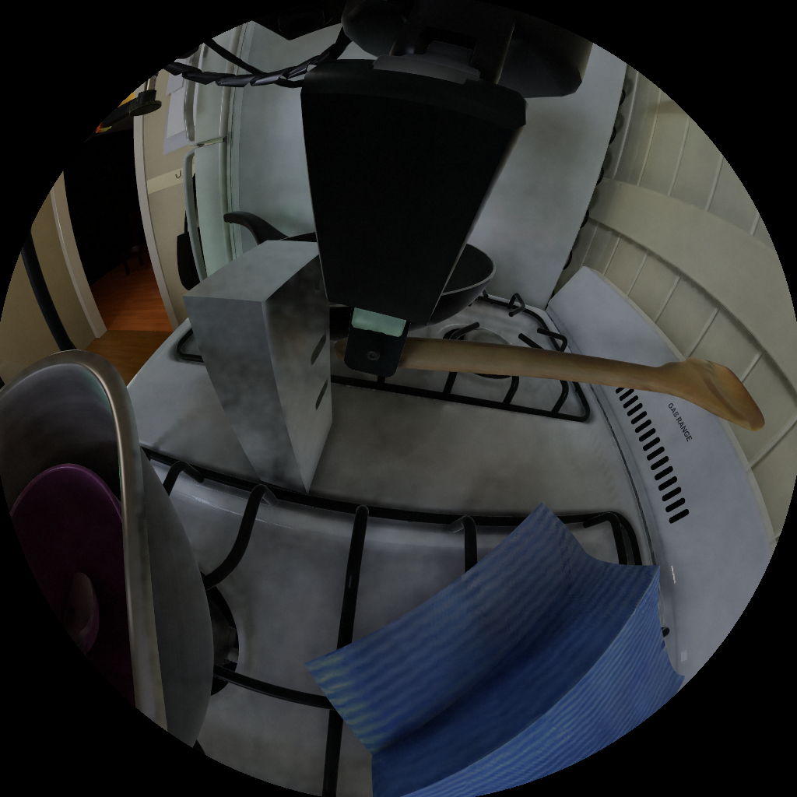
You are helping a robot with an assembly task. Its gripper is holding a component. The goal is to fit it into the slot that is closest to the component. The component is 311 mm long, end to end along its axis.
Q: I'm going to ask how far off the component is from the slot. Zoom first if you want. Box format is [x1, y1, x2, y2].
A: [240, 260, 450, 470]
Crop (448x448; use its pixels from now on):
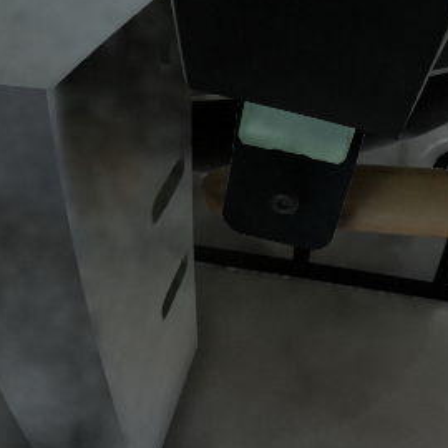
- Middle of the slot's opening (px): (168, 188)
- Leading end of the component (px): (205, 188)
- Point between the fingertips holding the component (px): (290, 194)
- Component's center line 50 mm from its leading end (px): (431, 198)
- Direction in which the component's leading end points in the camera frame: [-0.99, -0.07, 0.12]
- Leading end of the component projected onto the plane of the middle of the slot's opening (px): (168, 182)
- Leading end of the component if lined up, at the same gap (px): (205, 194)
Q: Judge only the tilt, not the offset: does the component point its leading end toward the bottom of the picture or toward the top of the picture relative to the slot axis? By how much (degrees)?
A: Down, 8 degrees
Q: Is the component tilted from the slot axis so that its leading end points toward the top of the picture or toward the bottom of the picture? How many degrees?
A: Down, 8 degrees
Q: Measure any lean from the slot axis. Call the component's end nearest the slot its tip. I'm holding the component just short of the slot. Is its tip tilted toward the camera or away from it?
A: Away from the camera.
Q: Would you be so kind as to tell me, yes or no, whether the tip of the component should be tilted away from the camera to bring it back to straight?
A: No
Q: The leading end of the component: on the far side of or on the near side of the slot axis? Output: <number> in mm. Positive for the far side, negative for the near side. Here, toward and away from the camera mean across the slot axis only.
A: -1.2
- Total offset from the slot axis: 1.8 mm
